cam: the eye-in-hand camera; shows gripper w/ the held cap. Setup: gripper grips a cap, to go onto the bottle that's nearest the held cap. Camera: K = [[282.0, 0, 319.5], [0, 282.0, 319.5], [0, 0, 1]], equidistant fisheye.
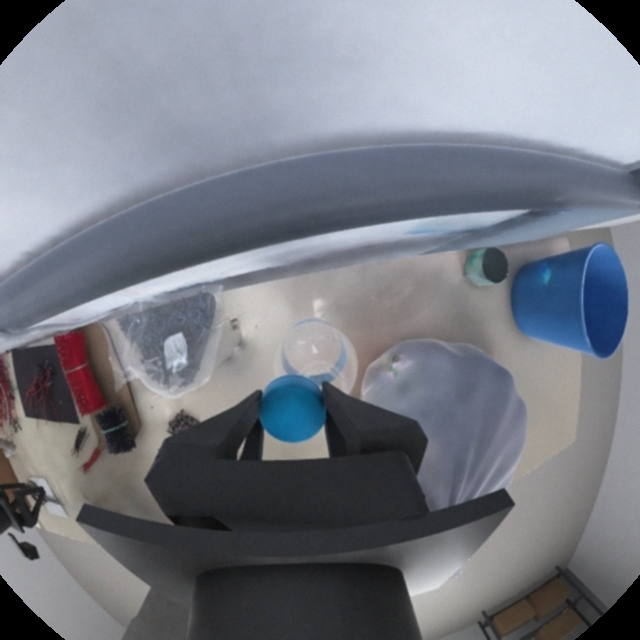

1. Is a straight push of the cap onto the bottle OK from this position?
No. Swing the cap's rear end 6° towards the camera, pivoting on its leading end. Shift the cap 15.1 mm right and 3.3 mm towards the camera. Then push it straight on.
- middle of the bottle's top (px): (321, 394)
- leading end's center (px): (292, 403)
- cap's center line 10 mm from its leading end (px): (292, 412)
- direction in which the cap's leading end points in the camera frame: [-0.06, -0.16, 0.99]
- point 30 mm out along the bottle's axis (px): (325, 416)
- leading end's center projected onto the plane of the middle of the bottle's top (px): (293, 401)
